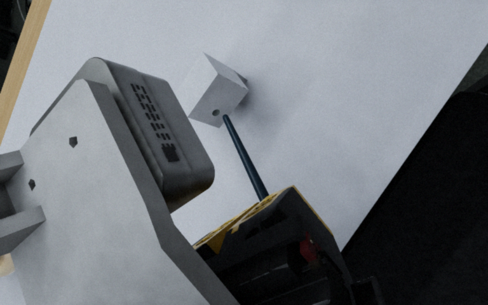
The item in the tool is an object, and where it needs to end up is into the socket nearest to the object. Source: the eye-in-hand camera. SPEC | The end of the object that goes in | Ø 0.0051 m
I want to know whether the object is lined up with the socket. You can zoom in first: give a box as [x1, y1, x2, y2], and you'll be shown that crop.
[170, 70, 270, 170]
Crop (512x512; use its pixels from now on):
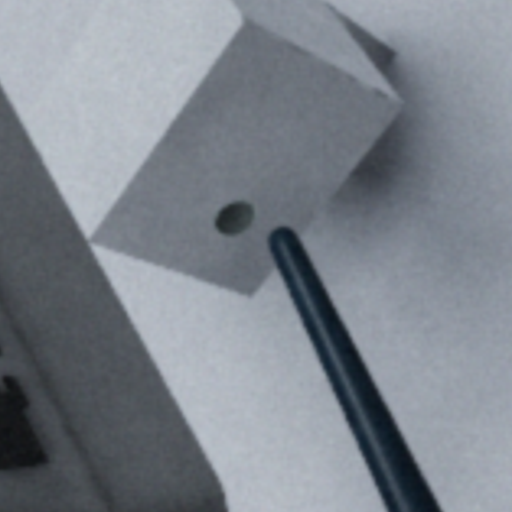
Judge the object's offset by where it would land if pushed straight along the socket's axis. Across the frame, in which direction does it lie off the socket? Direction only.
right
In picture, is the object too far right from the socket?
Yes
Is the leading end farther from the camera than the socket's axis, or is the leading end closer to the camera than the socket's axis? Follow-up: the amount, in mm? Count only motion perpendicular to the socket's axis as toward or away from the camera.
Closer, 3 mm
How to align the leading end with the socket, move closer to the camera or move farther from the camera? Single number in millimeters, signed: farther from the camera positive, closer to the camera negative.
3
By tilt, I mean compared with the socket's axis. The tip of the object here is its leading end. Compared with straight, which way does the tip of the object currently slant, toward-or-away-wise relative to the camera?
Toward the camera
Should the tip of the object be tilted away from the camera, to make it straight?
Yes
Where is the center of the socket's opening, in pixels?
[235, 218]
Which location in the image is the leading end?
[278, 230]
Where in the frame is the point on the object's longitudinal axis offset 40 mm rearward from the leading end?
[393, 467]
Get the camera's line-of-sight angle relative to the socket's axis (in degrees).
45 degrees
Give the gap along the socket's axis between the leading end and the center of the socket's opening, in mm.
9 mm
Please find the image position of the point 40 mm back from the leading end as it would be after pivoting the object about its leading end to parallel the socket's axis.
[399, 426]
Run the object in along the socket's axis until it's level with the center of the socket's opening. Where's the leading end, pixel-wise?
[254, 192]
